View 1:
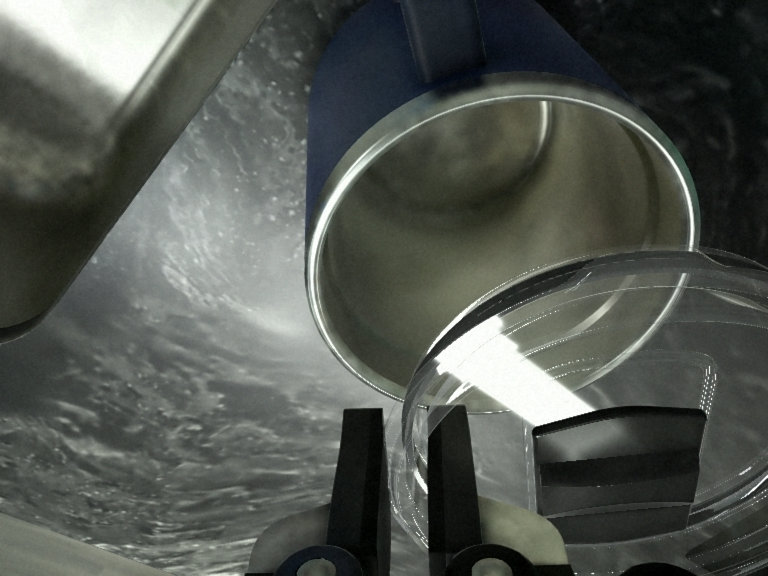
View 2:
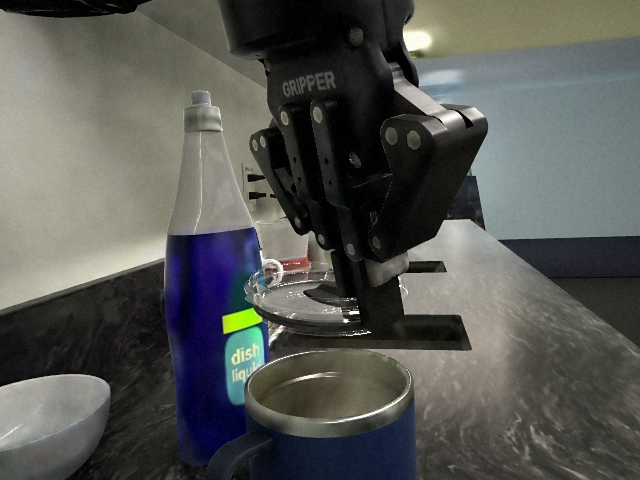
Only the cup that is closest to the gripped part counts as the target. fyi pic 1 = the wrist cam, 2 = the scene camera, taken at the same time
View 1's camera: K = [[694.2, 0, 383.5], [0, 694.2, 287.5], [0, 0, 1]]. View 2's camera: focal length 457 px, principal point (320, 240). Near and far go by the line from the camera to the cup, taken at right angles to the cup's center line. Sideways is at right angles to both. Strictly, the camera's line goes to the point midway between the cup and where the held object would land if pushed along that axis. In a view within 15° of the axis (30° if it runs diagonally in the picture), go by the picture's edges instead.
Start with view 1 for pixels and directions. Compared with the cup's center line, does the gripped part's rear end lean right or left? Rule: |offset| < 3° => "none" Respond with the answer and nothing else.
Left
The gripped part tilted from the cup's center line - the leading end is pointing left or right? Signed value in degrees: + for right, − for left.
5
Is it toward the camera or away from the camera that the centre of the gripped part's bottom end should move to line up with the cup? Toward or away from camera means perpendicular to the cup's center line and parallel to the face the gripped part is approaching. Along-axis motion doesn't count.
Toward
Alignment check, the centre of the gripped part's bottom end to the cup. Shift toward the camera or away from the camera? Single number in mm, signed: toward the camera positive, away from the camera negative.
14.4
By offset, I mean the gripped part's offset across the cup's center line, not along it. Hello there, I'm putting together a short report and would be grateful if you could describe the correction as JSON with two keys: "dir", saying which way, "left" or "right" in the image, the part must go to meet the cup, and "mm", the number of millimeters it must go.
{"dir": "left", "mm": 9.7}
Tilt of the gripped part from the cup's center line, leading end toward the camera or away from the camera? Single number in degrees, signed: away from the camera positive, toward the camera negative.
-1
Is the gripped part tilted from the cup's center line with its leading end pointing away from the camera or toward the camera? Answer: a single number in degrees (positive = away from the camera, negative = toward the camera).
-1
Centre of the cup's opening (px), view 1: (503, 279)
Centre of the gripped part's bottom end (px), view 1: (607, 406)
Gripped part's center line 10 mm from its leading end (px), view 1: (620, 447)
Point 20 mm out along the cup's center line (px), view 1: (524, 336)
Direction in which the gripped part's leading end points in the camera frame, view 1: [0.00, -0.63, 0.77]
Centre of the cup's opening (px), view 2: (328, 377)
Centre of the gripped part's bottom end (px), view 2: (325, 310)
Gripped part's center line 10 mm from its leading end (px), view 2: (326, 293)
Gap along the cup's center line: 32.1 mm
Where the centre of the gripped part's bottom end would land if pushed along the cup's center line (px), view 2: (328, 364)
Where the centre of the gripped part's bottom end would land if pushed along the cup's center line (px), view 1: (561, 307)
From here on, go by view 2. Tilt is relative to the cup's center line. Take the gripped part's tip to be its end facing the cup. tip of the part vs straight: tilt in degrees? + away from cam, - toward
+2°
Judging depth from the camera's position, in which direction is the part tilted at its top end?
Toward the camera's position
